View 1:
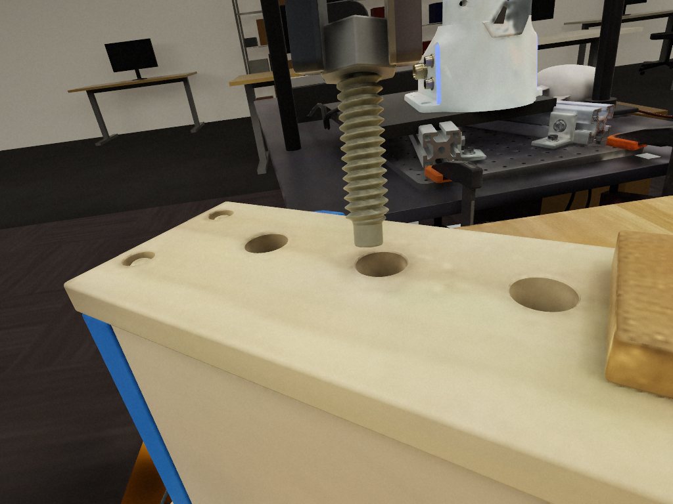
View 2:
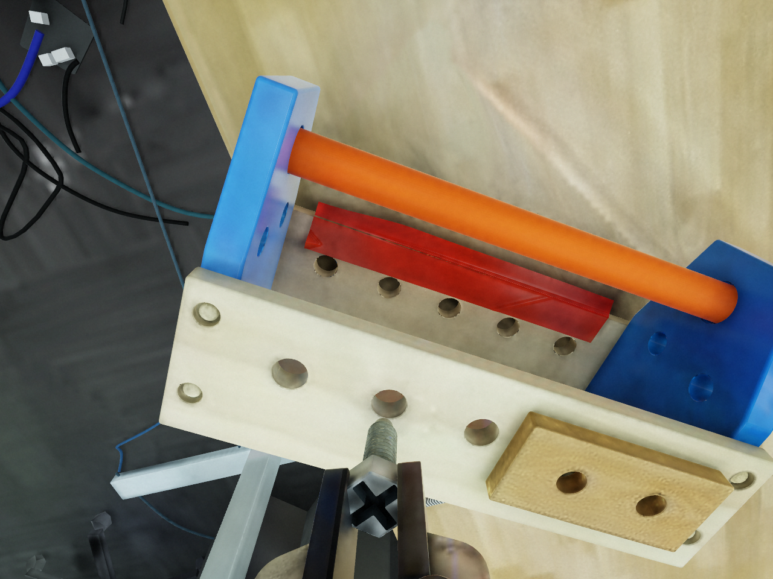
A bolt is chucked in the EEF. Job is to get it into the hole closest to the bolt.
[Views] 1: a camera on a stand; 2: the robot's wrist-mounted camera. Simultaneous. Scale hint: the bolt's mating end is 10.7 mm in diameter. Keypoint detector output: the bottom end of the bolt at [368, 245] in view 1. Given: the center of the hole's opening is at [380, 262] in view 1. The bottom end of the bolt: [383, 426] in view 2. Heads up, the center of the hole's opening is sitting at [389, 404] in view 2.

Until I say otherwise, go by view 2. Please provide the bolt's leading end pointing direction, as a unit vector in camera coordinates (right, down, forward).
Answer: [0.04, -0.13, 0.99]
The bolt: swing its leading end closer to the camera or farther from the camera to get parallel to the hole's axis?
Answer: Closer
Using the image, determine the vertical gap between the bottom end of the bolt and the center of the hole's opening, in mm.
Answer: 7.6 mm
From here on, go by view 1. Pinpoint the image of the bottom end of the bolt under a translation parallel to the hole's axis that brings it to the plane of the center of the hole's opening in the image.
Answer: [371, 271]
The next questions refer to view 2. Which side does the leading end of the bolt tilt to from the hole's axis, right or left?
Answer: Right
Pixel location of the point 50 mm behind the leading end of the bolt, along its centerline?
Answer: [375, 503]
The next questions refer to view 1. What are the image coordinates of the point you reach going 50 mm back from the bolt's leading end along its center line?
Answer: [356, 35]
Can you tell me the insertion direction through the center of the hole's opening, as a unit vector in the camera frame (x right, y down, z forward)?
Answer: [0.12, 0.88, 0.46]
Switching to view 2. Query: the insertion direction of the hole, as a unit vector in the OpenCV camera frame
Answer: [0.02, -0.42, 0.91]
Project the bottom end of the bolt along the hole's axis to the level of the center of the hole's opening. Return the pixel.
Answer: [383, 413]
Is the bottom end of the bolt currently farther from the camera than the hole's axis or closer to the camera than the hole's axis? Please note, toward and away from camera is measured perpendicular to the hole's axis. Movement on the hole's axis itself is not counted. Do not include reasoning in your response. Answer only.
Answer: Farther
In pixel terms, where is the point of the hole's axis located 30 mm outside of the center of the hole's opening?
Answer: [387, 462]
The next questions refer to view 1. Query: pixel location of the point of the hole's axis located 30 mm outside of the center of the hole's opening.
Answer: [372, 153]
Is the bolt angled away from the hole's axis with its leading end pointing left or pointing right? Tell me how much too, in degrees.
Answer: Left, 1°
